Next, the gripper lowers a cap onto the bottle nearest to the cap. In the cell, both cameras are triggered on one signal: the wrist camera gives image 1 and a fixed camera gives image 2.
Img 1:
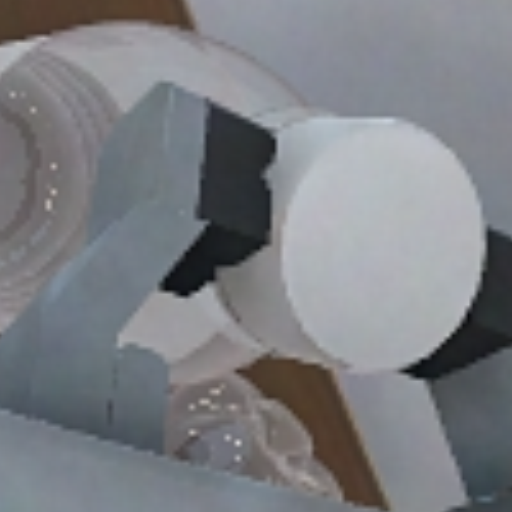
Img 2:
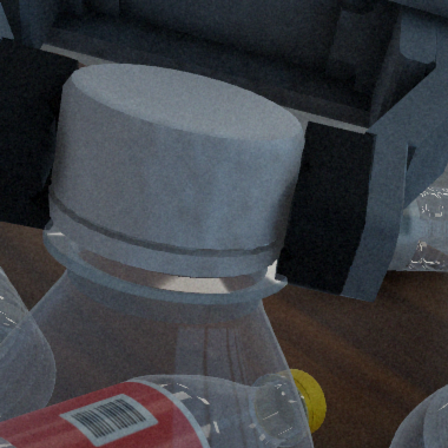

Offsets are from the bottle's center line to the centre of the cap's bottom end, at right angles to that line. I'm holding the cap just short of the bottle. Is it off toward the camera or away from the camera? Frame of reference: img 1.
It's off away from the camera.
